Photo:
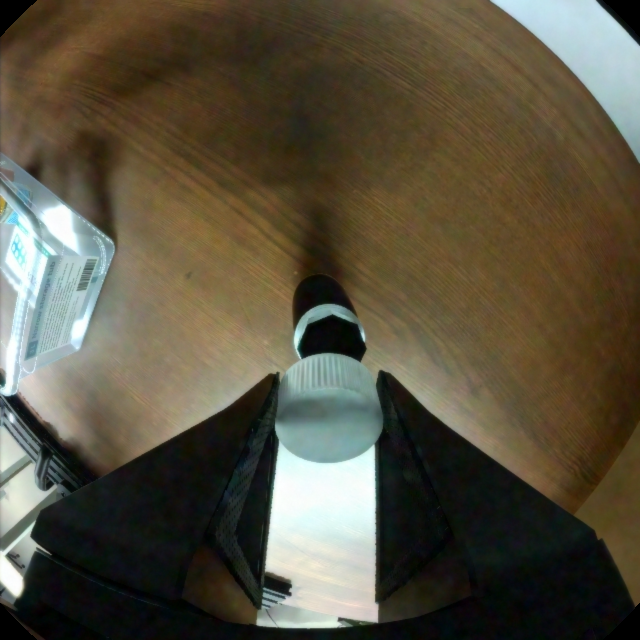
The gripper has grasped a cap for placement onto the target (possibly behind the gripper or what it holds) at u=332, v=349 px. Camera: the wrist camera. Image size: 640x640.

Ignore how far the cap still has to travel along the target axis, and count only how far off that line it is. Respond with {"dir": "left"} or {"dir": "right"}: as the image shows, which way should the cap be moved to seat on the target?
{"dir": "right"}

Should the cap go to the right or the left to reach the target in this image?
The right

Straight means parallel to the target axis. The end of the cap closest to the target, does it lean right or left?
It leans right.

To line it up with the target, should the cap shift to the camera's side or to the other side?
the camera's side

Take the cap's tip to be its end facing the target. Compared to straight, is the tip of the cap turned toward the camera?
Yes

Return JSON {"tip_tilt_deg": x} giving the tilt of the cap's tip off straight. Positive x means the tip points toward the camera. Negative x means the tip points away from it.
{"tip_tilt_deg": 14.2}
